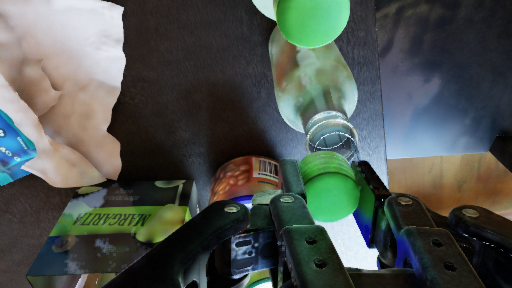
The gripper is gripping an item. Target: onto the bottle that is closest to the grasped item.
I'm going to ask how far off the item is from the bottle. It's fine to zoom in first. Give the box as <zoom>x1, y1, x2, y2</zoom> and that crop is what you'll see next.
<zoom>250, 100, 400, 250</zoom>
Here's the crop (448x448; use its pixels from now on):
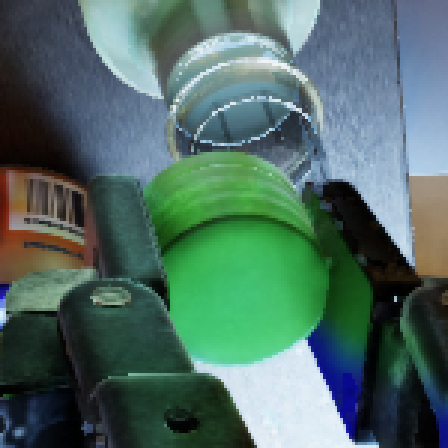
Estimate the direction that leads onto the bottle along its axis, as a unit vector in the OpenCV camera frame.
[-0.02, -0.56, 0.83]
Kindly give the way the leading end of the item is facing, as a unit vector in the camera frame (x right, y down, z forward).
[0.00, -0.45, 0.89]
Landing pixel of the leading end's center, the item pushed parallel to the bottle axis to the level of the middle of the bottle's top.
(210,207)
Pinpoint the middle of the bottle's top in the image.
(267,194)
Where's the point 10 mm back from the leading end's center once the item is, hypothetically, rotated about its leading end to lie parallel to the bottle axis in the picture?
(227,271)
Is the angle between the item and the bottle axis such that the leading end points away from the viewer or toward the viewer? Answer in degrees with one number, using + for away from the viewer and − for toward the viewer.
+7
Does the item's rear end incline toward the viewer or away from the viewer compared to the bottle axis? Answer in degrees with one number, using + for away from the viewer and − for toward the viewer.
-7
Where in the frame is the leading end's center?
(215,226)
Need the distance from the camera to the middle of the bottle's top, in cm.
17.6 cm
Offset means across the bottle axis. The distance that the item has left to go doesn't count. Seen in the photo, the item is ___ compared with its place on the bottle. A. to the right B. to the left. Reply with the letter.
B
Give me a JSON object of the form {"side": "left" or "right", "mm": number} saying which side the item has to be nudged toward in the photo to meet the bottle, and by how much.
{"side": "right", "mm": 8.6}
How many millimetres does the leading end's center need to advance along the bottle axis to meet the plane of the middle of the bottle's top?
4.5 mm
